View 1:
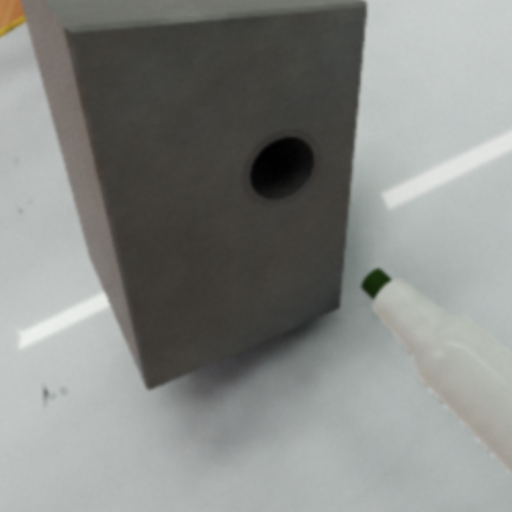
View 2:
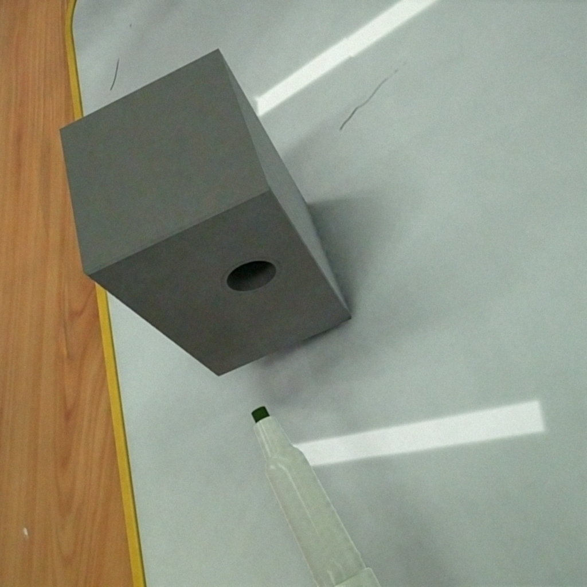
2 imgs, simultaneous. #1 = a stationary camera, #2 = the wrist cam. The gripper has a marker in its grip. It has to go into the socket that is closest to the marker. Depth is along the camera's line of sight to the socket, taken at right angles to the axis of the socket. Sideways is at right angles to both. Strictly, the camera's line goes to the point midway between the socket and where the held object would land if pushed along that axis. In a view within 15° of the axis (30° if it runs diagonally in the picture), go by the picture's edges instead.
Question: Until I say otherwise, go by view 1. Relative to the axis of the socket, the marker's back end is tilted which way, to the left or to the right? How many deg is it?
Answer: right, 3°
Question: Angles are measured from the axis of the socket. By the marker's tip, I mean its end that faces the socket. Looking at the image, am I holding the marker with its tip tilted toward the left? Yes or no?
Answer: Yes
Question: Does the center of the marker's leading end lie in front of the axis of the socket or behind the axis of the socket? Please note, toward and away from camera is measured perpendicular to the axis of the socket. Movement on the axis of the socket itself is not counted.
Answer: in front
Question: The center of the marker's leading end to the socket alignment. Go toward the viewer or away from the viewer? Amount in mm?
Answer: away, 6.8 mm
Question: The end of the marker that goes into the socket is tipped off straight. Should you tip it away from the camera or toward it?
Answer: away
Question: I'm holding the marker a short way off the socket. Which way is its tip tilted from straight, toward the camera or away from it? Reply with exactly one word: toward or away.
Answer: toward
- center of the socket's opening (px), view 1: x=283, y=169
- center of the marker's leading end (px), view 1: x=371, y=279
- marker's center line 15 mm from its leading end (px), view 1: x=478, y=379
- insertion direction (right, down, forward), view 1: [-0.58, -0.52, 0.62]
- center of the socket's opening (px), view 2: x=251, y=276
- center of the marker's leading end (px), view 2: x=258, y=410
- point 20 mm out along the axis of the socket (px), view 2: x=277, y=358
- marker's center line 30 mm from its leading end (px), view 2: x=336, y=566
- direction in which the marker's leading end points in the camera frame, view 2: [-0.45, -0.79, 0.41]
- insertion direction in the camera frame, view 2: [-0.29, -0.82, 0.50]
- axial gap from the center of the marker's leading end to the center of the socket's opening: 30.2 mm
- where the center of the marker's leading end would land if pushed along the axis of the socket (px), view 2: x=219, y=277
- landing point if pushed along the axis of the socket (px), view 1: x=248, y=151
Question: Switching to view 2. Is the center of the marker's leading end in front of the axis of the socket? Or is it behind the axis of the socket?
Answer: in front
